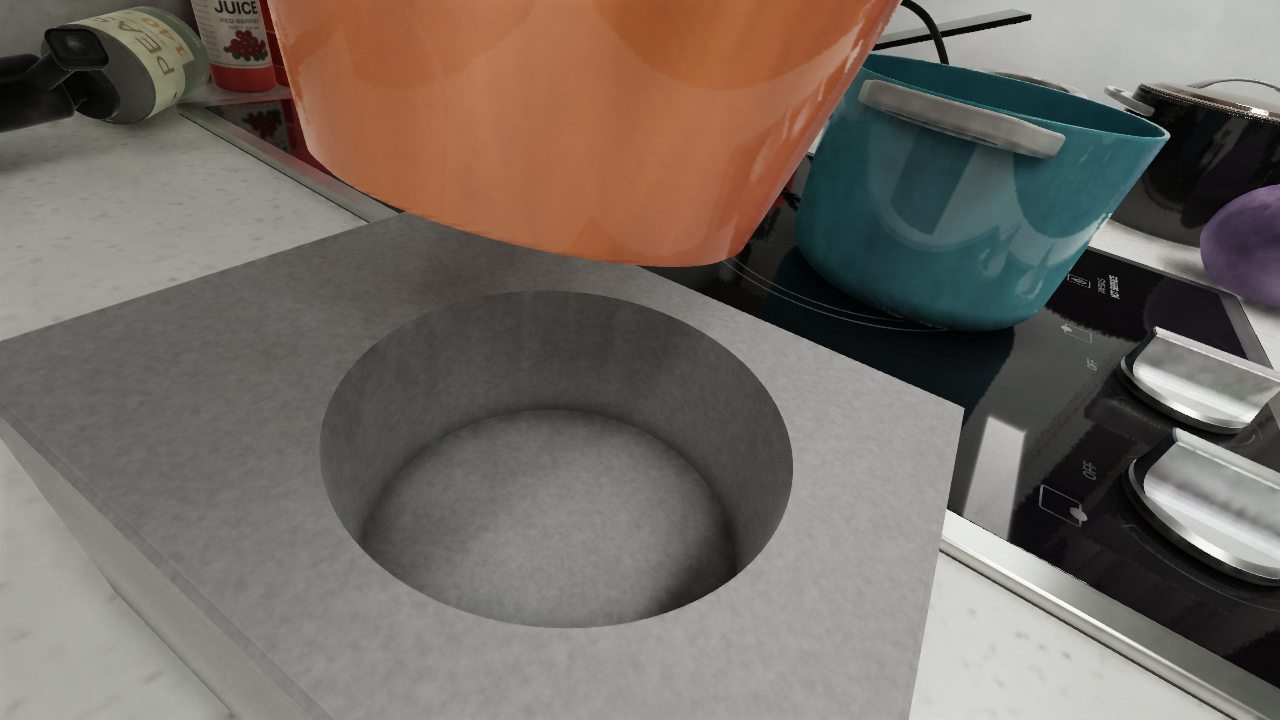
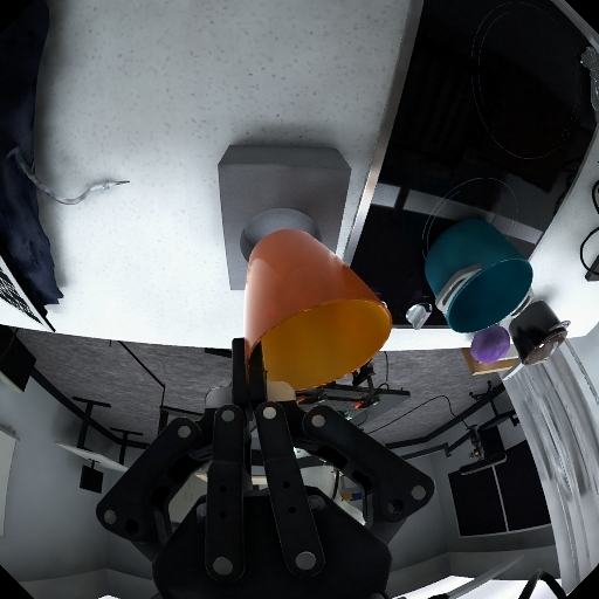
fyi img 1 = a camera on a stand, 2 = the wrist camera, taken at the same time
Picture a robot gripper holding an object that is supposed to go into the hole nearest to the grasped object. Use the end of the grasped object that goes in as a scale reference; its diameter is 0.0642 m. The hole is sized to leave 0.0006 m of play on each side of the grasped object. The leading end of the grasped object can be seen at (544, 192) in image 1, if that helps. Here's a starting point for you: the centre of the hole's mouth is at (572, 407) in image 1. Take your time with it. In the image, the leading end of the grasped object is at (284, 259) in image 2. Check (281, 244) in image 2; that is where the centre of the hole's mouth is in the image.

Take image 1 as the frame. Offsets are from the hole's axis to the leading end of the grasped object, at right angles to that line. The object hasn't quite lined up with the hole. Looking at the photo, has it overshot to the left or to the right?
It has overshot to the left.

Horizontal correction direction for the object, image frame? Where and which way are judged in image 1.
right

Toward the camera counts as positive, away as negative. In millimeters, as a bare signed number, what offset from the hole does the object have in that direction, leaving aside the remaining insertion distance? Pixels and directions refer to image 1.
-6.1

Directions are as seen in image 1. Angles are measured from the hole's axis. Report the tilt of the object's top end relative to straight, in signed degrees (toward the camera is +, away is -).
-10.6°

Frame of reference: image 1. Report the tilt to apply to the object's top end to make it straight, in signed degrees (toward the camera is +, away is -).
+10.6°

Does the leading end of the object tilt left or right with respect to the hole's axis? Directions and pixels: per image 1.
Left
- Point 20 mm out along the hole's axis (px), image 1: (586, 290)
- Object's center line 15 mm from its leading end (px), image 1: (569, 57)
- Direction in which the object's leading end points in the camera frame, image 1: [-0.26, 0.87, 0.42]
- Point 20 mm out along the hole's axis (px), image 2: (281, 260)
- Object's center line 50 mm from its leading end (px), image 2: (306, 312)
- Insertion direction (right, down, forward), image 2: [-0.07, -0.73, 0.68]
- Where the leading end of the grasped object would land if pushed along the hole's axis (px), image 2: (283, 235)
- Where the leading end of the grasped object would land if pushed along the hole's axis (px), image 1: (533, 377)

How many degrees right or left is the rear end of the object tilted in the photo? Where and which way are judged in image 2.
12.5° right.

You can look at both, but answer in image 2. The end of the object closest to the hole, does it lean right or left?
It leans left.
